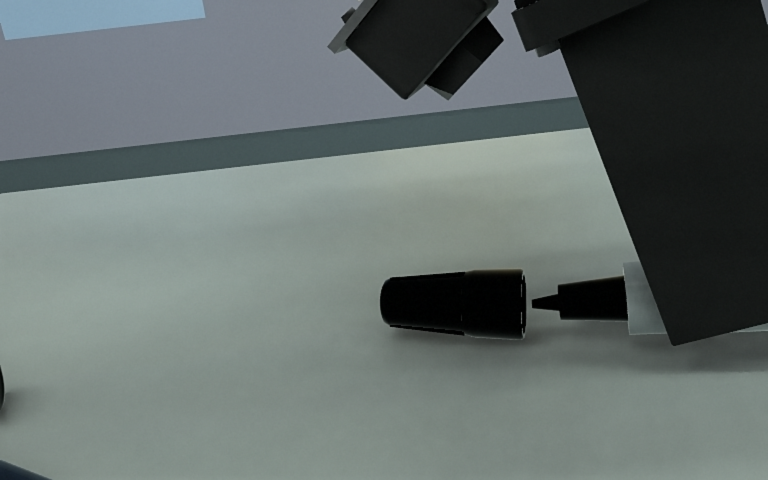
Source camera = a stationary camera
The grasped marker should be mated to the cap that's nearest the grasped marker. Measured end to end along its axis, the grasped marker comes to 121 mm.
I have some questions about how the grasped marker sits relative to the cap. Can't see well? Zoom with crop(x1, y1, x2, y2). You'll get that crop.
crop(490, 190, 670, 370)
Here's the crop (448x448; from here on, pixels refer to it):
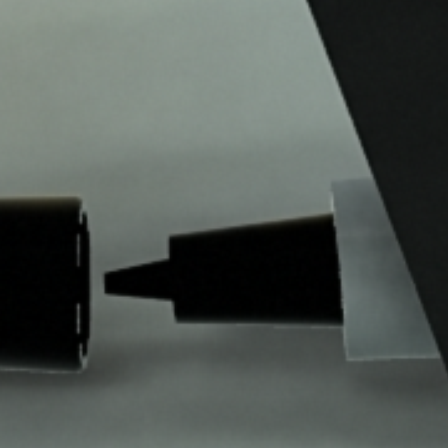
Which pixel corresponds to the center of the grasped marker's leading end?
(104, 283)
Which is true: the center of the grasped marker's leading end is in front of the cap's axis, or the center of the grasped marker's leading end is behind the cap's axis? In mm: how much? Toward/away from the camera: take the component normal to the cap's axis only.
Hard to tell from this view: somewhere between 5 mm in front and 7 mm behind. I'd look again from closer, or from another side.
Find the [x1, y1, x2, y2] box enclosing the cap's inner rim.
[78, 209, 90, 358]
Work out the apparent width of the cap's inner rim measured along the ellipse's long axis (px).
148
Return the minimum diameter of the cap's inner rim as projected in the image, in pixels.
12
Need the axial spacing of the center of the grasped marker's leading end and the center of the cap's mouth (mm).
2
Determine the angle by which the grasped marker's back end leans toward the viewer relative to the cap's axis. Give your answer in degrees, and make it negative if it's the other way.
2
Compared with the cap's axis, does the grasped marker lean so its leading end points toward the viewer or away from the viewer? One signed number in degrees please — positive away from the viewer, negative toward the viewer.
2
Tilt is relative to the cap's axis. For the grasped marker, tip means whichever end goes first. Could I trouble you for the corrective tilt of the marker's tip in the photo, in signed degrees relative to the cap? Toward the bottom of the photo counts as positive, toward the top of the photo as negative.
-5°
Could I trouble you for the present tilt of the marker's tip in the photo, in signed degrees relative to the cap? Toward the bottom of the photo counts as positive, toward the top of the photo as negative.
+5°
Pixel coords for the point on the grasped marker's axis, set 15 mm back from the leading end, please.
(278, 273)
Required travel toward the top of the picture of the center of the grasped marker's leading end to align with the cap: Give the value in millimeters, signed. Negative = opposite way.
0
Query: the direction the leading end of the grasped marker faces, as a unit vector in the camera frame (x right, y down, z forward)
[-0.95, 0.09, 0.30]
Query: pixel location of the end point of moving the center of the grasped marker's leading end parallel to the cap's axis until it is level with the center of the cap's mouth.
(83, 283)
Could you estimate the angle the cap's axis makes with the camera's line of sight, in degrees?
85
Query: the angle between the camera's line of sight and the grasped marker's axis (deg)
84
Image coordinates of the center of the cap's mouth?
(84, 284)
